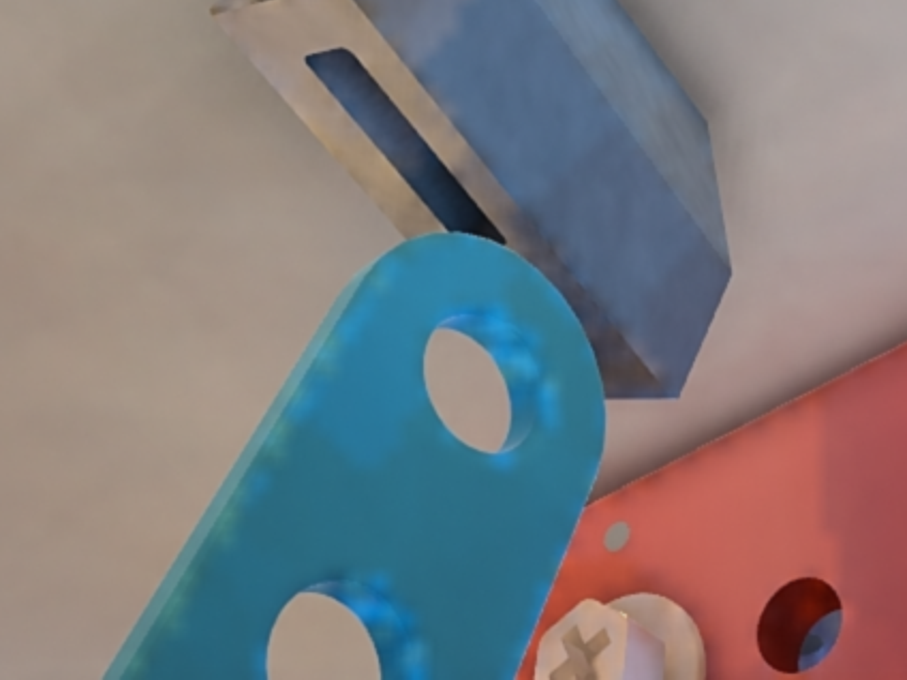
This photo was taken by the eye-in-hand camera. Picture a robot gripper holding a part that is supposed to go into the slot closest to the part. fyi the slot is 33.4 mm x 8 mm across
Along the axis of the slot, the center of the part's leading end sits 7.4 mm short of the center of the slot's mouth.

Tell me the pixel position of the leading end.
(524, 278)

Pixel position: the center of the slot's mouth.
(408, 153)

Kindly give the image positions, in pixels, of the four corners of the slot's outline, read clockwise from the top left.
(300, 56), (347, 45), (510, 245), (463, 249)

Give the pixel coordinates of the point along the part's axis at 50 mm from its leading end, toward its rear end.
(337, 650)

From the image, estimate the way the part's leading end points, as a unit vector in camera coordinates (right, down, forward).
[0.33, -0.64, 0.69]

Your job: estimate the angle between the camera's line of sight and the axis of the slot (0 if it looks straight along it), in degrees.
57.6°

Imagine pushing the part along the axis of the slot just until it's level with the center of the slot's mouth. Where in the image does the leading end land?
(550, 230)

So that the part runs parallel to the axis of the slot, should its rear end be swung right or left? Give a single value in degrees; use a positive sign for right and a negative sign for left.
-0.5

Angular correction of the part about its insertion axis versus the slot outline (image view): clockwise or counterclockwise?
clockwise

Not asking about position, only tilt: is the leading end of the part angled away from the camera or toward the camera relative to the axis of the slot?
away
